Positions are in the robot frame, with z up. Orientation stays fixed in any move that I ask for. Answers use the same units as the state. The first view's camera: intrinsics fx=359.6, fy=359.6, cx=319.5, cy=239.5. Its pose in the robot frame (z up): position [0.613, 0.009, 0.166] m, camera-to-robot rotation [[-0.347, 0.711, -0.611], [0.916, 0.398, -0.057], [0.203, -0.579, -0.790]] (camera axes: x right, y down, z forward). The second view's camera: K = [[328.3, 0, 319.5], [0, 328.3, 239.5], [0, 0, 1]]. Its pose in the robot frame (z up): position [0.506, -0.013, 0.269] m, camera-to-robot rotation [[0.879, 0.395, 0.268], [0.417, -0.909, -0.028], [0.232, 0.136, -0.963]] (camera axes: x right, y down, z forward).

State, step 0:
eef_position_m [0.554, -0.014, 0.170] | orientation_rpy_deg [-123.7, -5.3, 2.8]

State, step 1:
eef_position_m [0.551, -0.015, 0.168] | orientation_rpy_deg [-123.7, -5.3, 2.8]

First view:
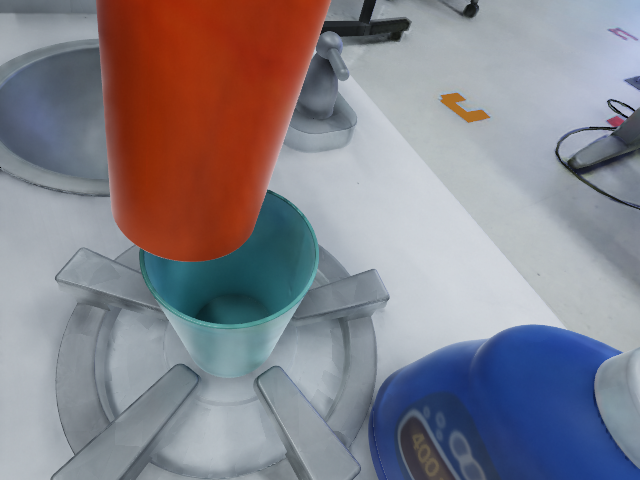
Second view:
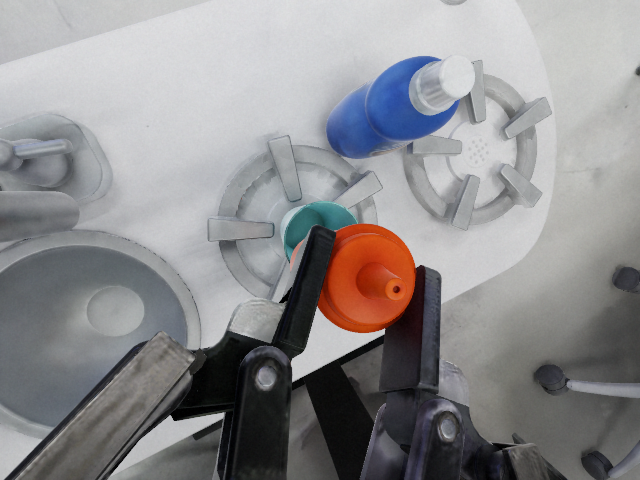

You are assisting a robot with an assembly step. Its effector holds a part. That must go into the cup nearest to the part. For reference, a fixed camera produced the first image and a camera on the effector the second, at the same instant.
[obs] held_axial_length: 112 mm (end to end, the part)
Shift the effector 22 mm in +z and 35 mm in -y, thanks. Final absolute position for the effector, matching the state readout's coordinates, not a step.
[0.551, -0.050, 0.190]

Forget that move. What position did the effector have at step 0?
[0.554, -0.014, 0.170]
